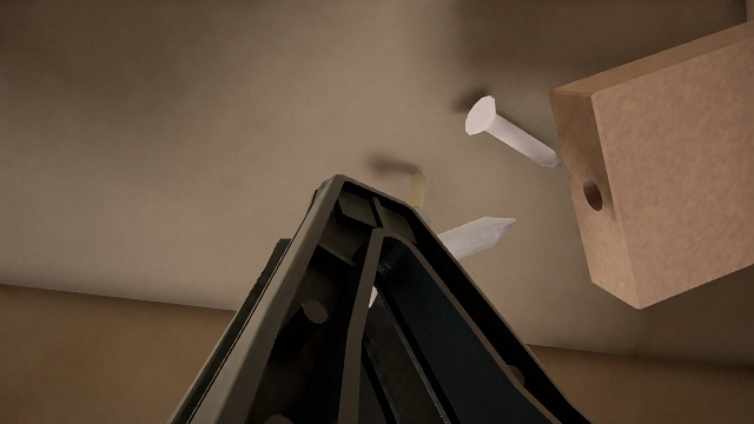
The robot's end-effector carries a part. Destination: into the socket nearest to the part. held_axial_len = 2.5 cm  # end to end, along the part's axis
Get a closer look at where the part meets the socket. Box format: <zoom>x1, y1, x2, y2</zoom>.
<zoom>400, 70, 630, 300</zoom>
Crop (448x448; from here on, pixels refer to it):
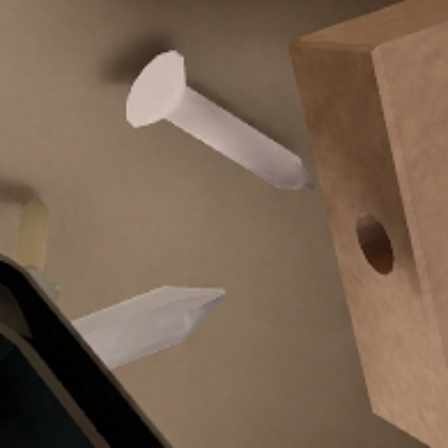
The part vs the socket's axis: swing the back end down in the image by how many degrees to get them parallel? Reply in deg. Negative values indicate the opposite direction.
-1
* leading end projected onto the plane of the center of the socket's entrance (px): (363, 242)
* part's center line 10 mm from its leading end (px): (102, 340)
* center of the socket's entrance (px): (374, 243)
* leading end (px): (224, 293)
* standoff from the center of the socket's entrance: 1.2 cm
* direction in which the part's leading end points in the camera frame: [0.93, -0.35, 0.11]
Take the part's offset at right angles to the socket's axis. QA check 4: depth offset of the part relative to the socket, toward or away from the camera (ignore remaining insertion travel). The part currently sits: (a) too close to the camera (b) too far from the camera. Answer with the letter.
b
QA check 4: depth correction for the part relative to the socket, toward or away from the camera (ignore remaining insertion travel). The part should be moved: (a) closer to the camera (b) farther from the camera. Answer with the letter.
a
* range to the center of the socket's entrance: 9.9 cm
